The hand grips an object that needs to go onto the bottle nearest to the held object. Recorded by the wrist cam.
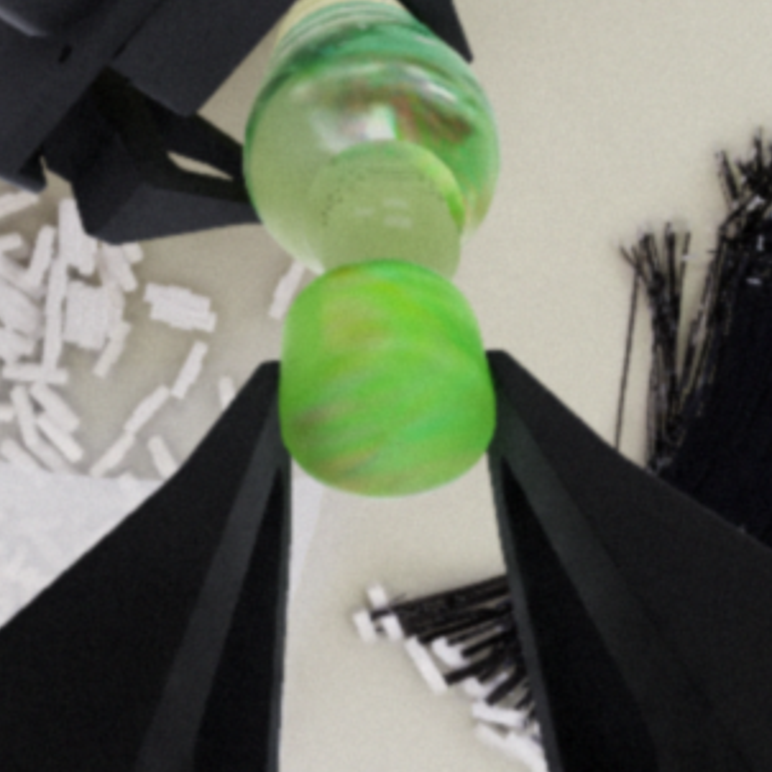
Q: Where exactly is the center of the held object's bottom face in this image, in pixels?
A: x=379, y=338

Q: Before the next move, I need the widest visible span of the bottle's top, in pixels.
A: 141 px

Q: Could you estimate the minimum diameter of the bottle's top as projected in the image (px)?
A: 128 px

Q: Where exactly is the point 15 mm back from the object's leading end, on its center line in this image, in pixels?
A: x=385, y=407

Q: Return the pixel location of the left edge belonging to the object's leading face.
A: x=283, y=349

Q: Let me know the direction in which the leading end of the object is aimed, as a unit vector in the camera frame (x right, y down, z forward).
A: [0.03, -0.50, 0.87]

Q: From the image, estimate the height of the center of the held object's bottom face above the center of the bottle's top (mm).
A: 18.9 mm

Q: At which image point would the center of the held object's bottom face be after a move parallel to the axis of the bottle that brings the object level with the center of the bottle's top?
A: x=373, y=286

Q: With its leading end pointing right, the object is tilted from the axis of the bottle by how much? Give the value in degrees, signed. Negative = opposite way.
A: 1

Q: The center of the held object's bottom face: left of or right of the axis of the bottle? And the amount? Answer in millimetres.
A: left, 3.9 mm

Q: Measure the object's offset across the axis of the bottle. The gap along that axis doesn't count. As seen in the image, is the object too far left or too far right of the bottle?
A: Too far left

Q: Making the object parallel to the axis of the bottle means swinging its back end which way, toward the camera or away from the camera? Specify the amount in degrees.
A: toward, 10 degrees

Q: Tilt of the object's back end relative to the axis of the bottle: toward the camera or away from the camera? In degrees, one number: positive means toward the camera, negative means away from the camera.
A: -10

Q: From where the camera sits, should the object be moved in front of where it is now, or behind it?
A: in front

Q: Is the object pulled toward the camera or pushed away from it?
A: pushed
